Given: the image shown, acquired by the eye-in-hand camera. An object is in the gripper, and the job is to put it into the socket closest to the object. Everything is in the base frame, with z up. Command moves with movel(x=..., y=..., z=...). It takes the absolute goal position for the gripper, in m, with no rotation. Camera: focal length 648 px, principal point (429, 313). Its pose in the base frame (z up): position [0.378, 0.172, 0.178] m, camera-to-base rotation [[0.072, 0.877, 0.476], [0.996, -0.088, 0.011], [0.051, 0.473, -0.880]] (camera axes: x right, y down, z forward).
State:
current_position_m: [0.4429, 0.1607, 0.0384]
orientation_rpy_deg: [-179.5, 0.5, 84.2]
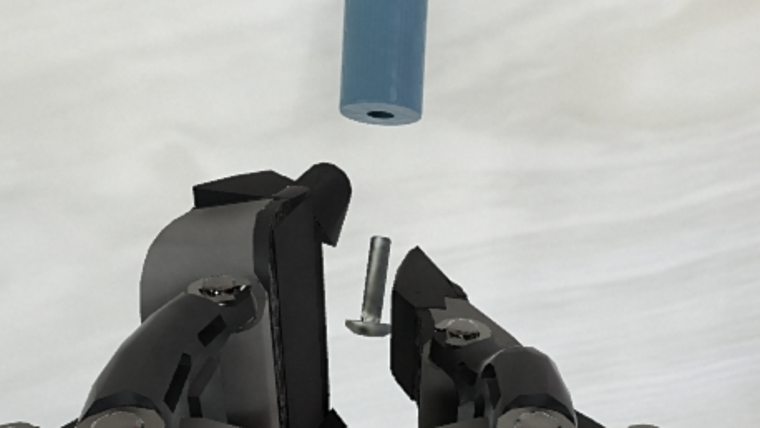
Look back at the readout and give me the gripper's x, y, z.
[0.4429, 0.1607, 0.0384]

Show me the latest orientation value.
[-179.5, 0.5, 84.2]

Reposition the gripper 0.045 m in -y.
movel(x=0.4429, y=0.1157, z=0.0384)
